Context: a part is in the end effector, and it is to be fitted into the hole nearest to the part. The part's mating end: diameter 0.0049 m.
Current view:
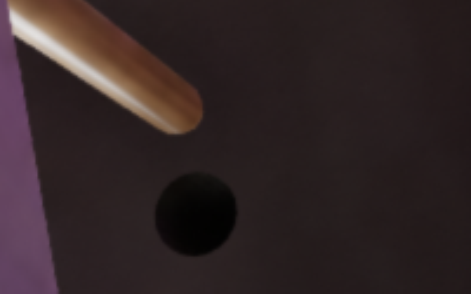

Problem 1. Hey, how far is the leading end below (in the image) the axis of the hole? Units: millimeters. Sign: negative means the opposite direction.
-0.1
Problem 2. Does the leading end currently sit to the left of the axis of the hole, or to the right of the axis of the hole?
right
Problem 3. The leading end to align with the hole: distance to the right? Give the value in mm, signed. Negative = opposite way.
-8.5
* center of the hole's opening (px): (195, 214)
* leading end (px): (185, 114)
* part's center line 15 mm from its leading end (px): (96, 50)
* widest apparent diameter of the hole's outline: 85 px
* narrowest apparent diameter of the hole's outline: 79 px
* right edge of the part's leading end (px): (210, 108)
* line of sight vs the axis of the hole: 28 deg
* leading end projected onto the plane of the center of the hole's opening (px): (293, 191)
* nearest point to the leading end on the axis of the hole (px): (81, 141)
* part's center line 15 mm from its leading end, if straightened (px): (96, 51)
